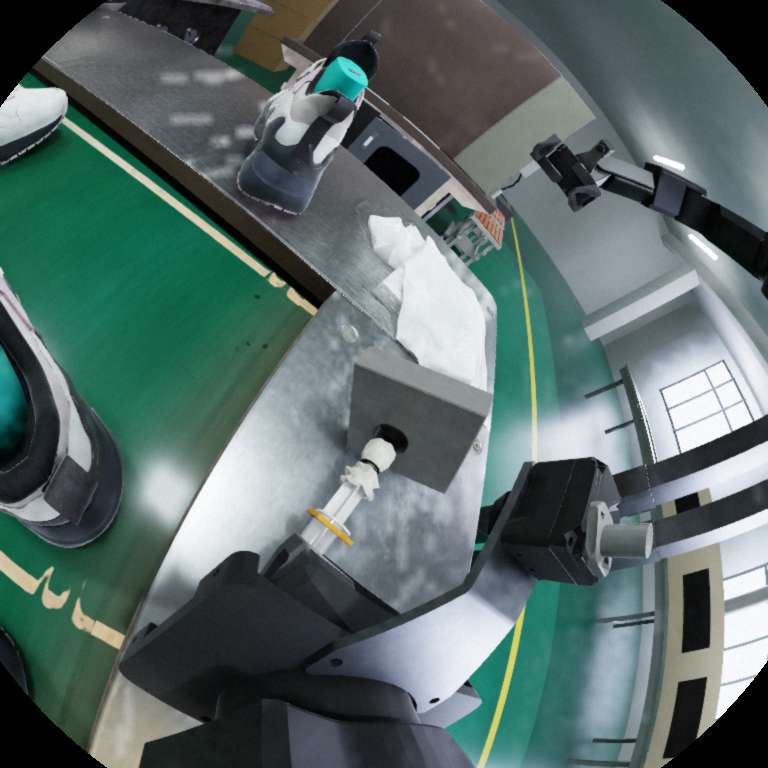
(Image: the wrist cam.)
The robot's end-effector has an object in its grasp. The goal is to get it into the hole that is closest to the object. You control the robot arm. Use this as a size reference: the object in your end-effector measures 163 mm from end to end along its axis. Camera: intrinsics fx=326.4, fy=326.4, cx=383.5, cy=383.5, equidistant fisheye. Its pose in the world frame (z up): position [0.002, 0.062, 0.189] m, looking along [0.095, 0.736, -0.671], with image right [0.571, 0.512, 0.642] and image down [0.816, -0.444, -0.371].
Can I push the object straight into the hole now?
Not yet. Tilt the object's tail end 3.9° right and 8.0° towards the camera, pivoting on its leading end. Shift the object 0.28 cm towards the camera. Then push it straight in.
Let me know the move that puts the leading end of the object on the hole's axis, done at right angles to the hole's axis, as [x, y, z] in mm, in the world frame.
[-1.0, -0.2, 2.6]
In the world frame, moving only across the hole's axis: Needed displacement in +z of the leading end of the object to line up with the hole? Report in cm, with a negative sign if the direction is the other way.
0.26
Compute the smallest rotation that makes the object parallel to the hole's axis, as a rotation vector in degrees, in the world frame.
[-9, -1, 0]
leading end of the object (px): (386, 444)
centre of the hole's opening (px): (390, 439)
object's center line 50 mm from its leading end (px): (340, 507)
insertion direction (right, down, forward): [0.42, -0.56, 0.71]
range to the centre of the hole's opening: 20.4 cm
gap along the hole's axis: 0.30 cm
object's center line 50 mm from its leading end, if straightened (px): (347, 507)
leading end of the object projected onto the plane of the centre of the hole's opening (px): (388, 441)
